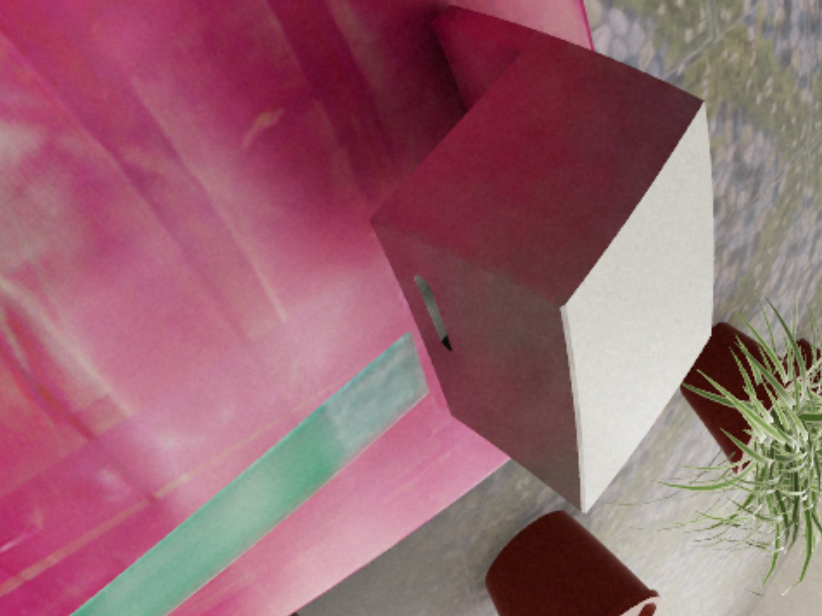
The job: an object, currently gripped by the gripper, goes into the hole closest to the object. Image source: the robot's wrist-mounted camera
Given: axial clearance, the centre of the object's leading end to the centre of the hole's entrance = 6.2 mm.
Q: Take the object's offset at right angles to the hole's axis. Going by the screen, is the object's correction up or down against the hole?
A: The correction is up on the screen.
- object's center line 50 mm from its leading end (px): [192, 564]
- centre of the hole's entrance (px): [436, 315]
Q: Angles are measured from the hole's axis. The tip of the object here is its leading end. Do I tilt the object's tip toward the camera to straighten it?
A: Yes.
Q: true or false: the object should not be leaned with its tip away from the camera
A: true
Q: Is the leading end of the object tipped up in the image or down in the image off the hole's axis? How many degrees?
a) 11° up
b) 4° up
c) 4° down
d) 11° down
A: c
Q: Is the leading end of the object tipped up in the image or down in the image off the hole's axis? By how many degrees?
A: down, 4°
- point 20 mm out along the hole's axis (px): [357, 402]
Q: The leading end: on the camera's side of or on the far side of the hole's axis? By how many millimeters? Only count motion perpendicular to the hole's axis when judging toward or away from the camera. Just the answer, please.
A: far side, 5 mm
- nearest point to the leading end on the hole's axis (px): [412, 341]
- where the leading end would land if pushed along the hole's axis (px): [442, 337]
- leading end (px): [420, 362]
